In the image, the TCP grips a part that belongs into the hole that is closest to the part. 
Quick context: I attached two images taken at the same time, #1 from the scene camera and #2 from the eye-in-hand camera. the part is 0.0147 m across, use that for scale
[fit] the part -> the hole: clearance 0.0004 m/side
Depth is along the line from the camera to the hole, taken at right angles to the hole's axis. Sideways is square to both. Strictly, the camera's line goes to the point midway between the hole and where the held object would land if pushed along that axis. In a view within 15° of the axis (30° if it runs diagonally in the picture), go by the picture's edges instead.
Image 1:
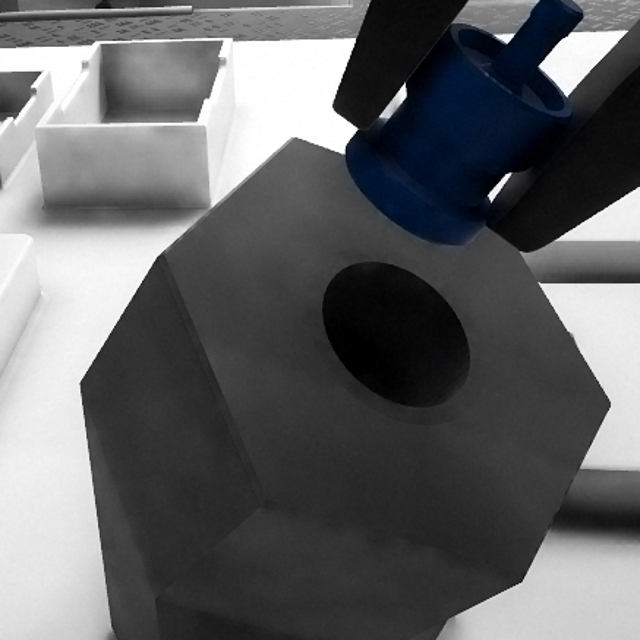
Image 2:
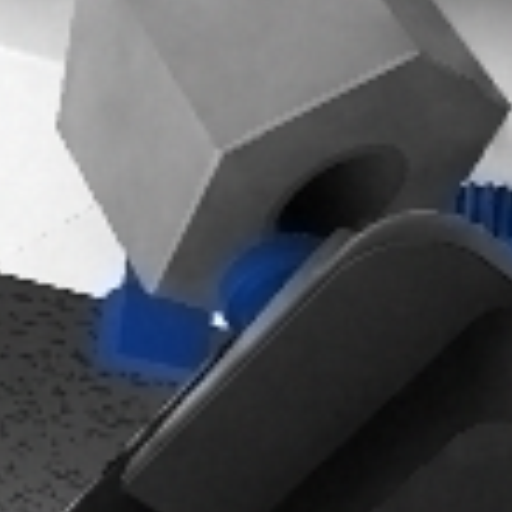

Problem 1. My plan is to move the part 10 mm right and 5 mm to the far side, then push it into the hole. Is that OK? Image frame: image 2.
No. Tilt the part's tail end 7° right and 15° to the far side, pivoting on its leading end. Then make that move, and slide it straight in.
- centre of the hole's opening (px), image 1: (397, 331)
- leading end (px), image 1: (407, 193)
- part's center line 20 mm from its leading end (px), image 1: (549, 23)
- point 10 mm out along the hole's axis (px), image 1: (455, 275)
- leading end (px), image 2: (280, 280)
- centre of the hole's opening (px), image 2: (335, 201)
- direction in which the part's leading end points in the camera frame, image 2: [-0.27, -0.63, 0.73]
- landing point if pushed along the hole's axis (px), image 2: (251, 231)
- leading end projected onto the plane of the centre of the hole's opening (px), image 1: (370, 235)
